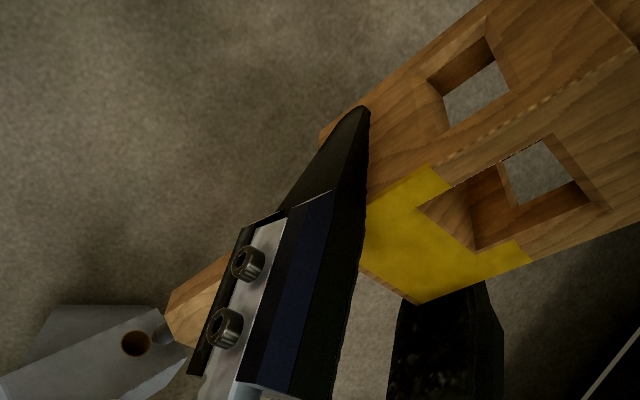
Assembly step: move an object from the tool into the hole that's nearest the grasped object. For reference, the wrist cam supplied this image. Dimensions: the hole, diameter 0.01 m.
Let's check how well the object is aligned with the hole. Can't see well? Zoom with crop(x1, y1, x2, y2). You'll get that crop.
crop(90, 270, 190, 370)
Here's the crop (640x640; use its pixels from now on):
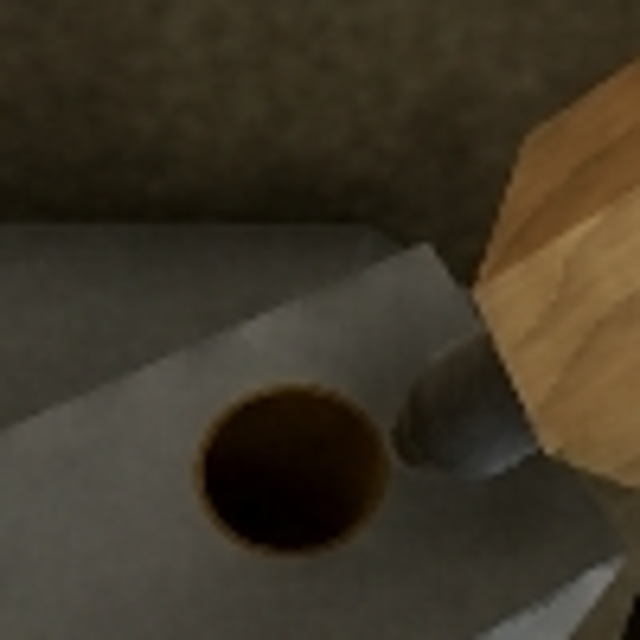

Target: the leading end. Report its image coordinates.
(423, 437)

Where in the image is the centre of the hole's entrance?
(293, 468)

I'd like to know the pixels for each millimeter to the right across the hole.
17.0

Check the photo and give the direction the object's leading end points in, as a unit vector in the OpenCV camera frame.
[-0.69, 0.46, 0.56]

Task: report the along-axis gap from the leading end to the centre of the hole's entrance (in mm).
2.4 mm

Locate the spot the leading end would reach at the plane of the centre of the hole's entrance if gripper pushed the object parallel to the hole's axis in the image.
(412, 456)

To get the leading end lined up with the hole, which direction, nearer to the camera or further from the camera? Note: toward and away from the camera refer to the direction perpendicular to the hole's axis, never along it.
Nearer

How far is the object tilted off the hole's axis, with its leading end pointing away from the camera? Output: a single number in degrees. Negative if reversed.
7

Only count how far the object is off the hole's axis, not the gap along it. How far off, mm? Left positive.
-5.7 mm

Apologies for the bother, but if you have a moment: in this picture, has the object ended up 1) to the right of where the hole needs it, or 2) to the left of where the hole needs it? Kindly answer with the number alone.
1
